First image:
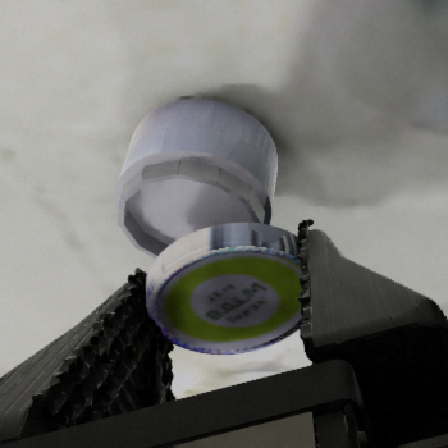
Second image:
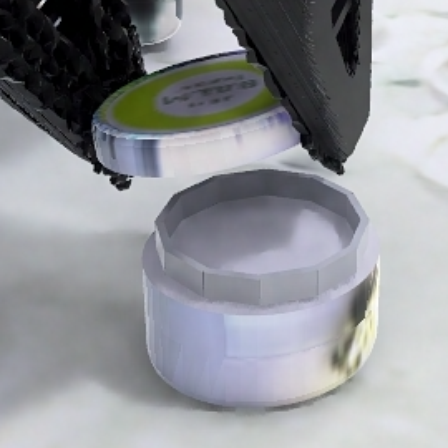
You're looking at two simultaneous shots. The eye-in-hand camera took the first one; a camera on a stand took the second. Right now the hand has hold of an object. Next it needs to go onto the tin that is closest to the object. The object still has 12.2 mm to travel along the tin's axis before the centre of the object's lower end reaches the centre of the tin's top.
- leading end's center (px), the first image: (233, 282)
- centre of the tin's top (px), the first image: (189, 225)
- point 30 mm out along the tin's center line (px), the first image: (166, 330)
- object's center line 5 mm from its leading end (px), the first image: (234, 298)
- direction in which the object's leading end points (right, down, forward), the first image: [-0.13, -0.71, 0.69]
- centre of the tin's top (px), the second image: (262, 219)
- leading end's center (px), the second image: (222, 125)
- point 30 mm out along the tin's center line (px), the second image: (261, 56)
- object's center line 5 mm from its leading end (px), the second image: (216, 98)
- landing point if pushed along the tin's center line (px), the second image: (223, 187)
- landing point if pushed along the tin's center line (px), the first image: (240, 242)

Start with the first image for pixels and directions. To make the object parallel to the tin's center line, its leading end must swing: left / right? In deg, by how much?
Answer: right, 11°

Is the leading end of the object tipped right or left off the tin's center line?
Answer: left

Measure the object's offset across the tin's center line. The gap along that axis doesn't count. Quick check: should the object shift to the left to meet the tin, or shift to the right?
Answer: It should shift to the left.

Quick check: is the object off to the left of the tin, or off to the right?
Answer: It's off to the right.

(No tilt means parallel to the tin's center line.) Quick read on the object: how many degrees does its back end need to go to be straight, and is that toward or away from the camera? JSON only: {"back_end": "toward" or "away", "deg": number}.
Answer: {"back_end": "away", "deg": 4}

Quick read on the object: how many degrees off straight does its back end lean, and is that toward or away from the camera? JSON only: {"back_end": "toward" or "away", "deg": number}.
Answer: {"back_end": "toward", "deg": 4}

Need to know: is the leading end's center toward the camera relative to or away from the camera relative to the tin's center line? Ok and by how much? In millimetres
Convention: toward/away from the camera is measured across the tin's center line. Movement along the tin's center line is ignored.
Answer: away, 2.6 mm

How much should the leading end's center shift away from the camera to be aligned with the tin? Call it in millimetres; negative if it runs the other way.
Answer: -2.6
